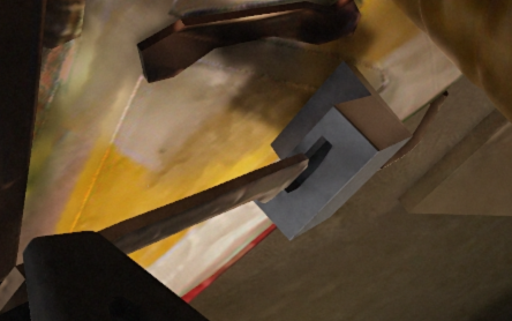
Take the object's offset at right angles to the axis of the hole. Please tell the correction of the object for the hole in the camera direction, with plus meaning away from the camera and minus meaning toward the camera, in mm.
-2.8 mm
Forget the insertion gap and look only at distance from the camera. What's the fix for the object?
Move it toward the camera.
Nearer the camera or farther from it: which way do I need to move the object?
Nearer the camera.
